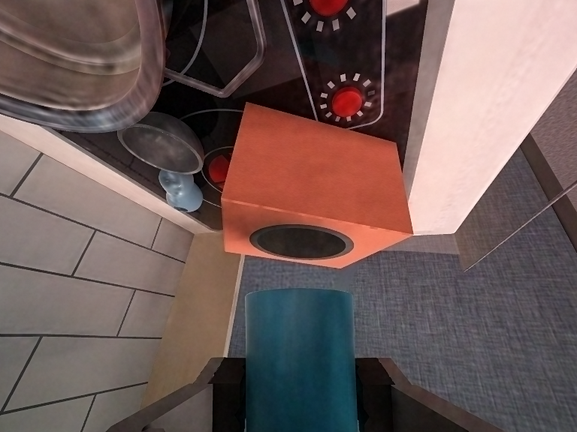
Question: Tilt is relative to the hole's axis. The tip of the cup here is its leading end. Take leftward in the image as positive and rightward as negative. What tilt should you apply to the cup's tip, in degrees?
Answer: -5°

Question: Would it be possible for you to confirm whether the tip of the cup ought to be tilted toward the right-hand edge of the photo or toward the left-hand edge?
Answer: It ought to be tilted toward the right-hand edge.

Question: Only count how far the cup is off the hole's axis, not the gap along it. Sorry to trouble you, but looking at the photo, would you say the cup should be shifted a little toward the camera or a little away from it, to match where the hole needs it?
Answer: away
